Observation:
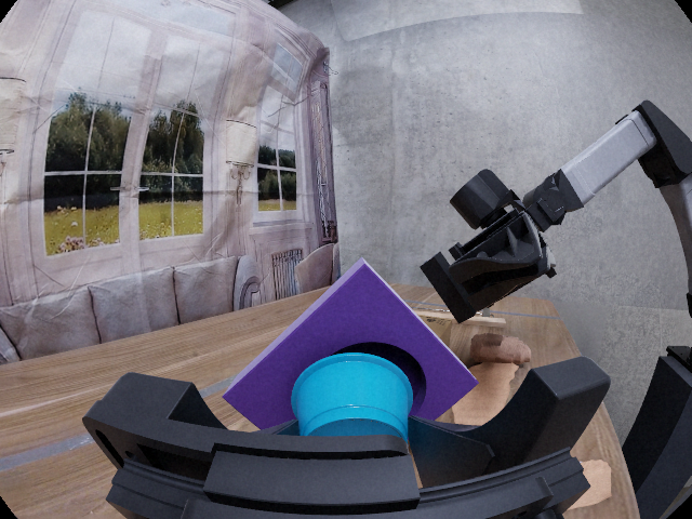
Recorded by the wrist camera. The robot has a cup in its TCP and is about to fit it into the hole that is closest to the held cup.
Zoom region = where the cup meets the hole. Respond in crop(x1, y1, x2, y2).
crop(260, 240, 510, 490)
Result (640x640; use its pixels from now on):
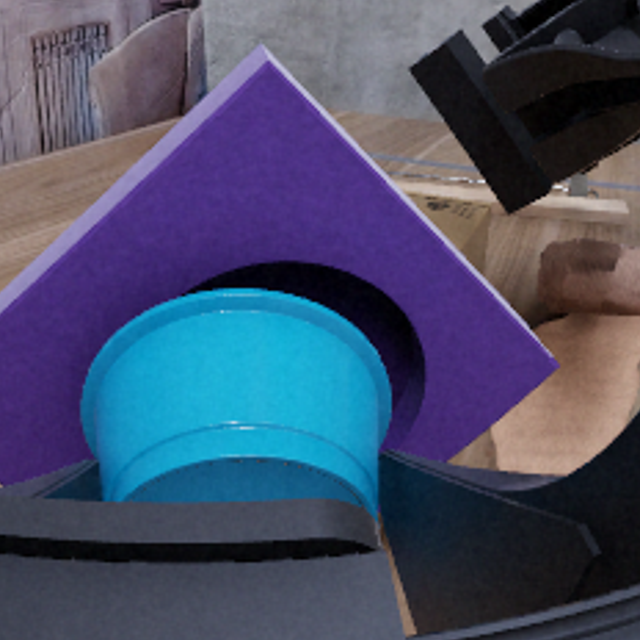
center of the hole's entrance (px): (279, 396)
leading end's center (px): (236, 417)
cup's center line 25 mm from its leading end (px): (240, 488)
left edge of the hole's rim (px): (131, 405)
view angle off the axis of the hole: 33°
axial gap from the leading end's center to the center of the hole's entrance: 9 mm
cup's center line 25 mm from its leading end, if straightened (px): (238, 480)

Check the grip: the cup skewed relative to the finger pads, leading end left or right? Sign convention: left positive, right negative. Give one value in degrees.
0

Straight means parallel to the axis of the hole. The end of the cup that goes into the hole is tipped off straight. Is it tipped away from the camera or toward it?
toward

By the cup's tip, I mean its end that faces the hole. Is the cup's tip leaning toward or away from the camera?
It's leaning toward the camera.
